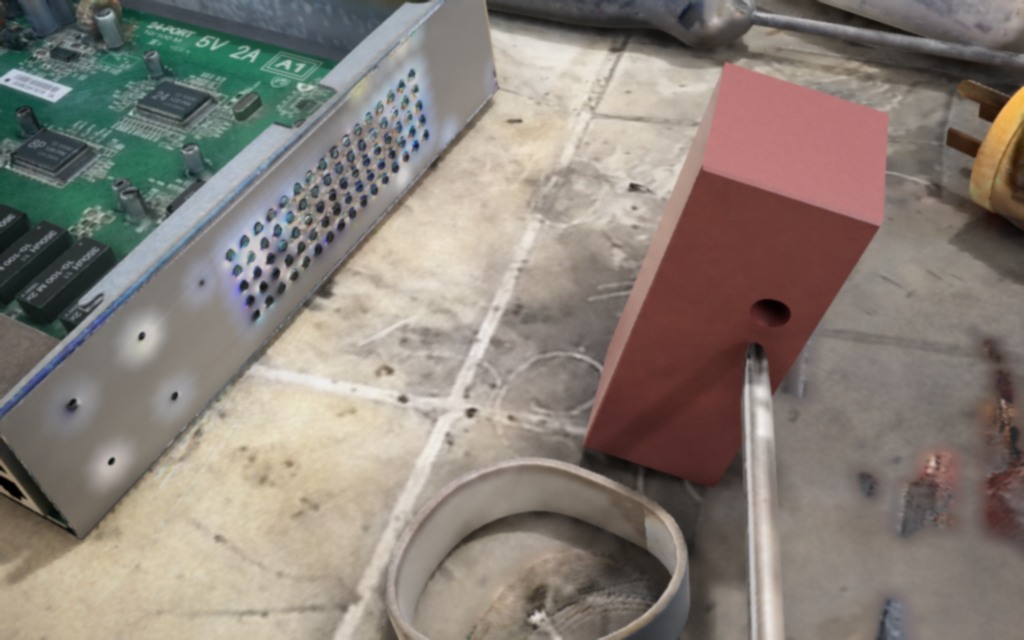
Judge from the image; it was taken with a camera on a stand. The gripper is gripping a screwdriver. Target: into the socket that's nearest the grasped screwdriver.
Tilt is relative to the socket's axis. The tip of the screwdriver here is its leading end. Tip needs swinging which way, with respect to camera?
Away from the camera.
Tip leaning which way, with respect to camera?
Toward the camera.
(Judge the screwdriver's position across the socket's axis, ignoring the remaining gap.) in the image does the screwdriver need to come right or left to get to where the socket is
right
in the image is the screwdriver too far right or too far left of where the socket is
too far left
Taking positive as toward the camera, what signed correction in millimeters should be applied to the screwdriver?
+7 mm
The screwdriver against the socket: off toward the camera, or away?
away
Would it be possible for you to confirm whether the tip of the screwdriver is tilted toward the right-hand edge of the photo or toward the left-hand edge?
It is tilted toward the left-hand edge.
